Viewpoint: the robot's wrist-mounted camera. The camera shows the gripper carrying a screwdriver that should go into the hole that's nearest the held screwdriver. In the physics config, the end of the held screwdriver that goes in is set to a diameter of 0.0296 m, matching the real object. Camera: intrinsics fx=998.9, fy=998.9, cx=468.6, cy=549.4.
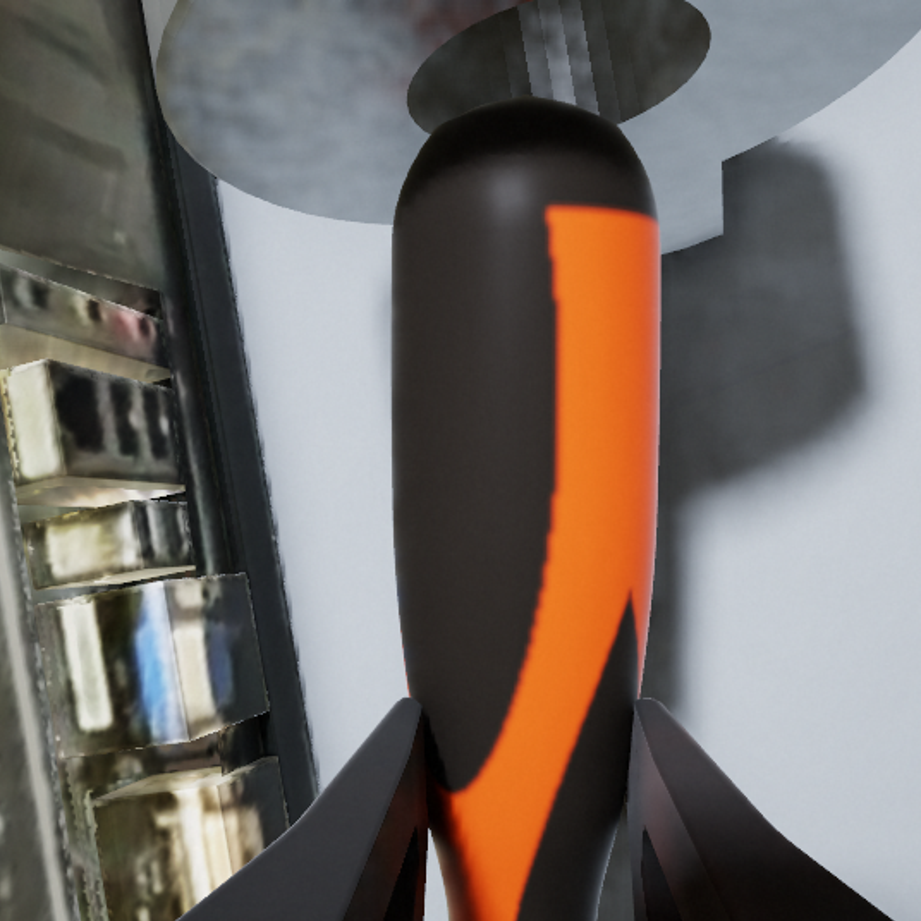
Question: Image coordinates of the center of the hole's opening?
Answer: [556, 80]

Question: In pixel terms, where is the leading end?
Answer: [525, 95]

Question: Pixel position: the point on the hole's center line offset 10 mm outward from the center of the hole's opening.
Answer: [572, 170]

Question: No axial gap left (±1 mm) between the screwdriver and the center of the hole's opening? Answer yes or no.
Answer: Yes

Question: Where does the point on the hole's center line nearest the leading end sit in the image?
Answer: [558, 88]

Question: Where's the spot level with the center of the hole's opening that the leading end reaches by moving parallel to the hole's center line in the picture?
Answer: [524, 86]

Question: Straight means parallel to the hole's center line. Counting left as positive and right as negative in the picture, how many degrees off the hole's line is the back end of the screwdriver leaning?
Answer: 10.5°

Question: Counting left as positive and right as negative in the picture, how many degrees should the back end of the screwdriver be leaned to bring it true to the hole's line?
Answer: -10.5°

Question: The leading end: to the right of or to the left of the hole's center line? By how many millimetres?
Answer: Left, 4 mm

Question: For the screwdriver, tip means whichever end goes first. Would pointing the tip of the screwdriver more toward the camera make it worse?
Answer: Yes
